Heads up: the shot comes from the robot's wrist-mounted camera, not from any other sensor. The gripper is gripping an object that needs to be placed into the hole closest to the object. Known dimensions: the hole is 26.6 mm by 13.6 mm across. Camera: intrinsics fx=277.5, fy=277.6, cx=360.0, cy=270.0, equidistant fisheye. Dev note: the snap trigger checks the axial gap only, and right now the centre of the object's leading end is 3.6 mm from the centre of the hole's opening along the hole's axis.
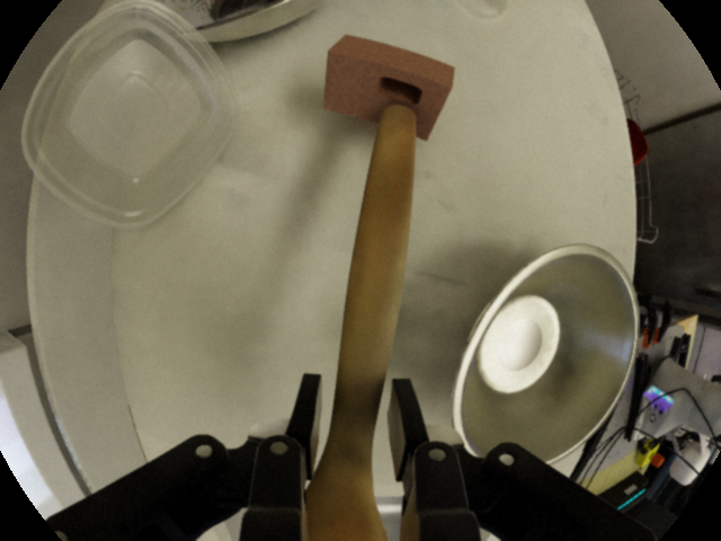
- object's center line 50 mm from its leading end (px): (391, 172)
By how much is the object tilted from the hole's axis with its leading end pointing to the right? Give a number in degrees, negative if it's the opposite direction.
-8.9
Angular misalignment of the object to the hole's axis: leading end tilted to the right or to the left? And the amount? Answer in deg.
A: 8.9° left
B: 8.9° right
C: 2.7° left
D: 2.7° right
A
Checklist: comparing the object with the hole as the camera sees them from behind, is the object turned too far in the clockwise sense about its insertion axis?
No
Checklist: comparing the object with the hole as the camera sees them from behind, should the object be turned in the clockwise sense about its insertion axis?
Yes
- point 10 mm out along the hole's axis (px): (395, 98)
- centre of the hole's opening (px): (399, 90)
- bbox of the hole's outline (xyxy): [377, 77, 421, 104]
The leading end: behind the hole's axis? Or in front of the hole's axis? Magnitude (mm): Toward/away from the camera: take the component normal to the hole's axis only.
behind, 12.1 mm
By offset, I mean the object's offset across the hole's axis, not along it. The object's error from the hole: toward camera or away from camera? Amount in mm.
Away from camera, 12.1 mm.
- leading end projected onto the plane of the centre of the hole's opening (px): (400, 107)
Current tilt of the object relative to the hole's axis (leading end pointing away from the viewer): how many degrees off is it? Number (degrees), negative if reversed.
-4.3
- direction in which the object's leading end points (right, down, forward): [0.16, -0.95, 0.27]
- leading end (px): (399, 110)
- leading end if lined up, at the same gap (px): (398, 93)
